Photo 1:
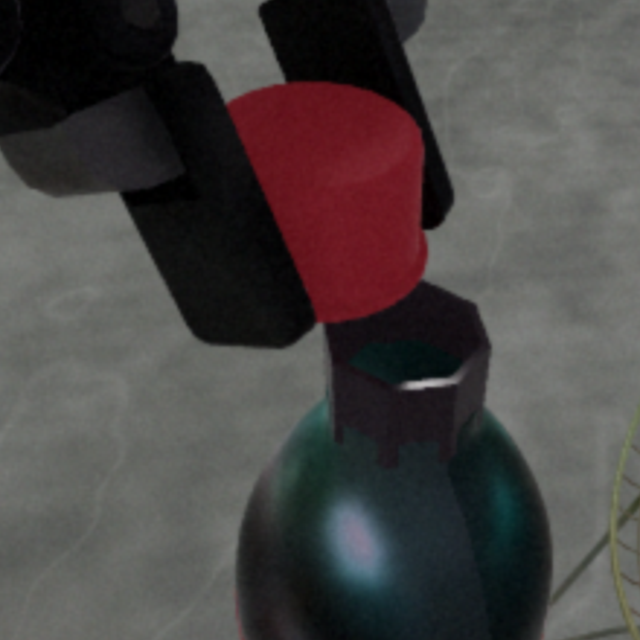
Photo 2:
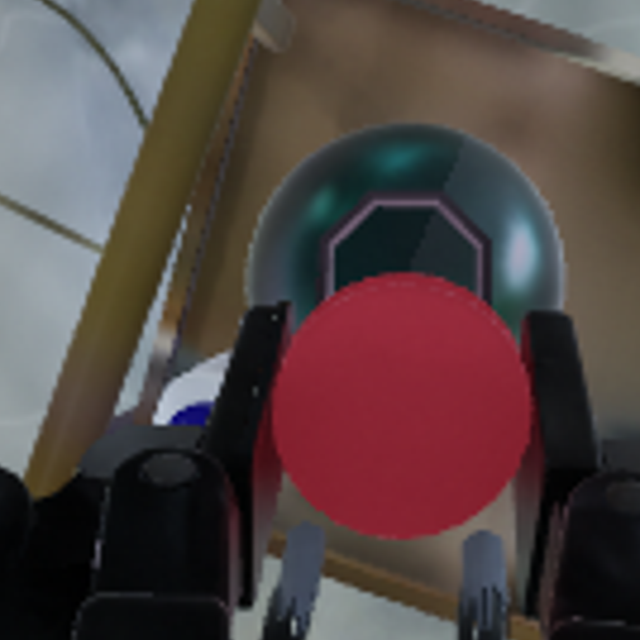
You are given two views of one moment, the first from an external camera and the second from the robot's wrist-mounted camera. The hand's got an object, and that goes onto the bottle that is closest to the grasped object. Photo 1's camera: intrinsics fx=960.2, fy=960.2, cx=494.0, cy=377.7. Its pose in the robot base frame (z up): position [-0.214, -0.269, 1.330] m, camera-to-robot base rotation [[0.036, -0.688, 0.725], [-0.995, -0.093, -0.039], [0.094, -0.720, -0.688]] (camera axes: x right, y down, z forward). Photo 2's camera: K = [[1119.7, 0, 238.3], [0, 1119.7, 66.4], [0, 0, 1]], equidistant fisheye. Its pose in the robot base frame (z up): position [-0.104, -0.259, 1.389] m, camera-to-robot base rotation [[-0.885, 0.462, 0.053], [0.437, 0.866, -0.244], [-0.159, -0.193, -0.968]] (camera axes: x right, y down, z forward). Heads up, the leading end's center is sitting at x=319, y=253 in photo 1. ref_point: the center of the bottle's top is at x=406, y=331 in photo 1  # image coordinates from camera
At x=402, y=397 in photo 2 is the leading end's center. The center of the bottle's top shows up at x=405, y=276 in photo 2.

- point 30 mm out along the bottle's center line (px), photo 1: x=413, y=159
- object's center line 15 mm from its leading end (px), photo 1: x=316, y=167
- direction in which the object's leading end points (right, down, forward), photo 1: [-0.09, 0.71, 0.70]
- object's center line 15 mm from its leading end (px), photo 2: x=401, y=409
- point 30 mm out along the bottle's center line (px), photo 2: x=402, y=274
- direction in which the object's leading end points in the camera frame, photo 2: [0.15, 0.20, 0.97]
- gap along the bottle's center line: 8 mm
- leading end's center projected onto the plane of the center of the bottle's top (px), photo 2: x=403, y=391
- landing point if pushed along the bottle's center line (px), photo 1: x=321, y=292
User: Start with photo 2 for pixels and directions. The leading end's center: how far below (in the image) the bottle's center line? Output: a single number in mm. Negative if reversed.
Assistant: 16
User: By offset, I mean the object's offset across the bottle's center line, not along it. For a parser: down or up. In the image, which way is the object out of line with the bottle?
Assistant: down
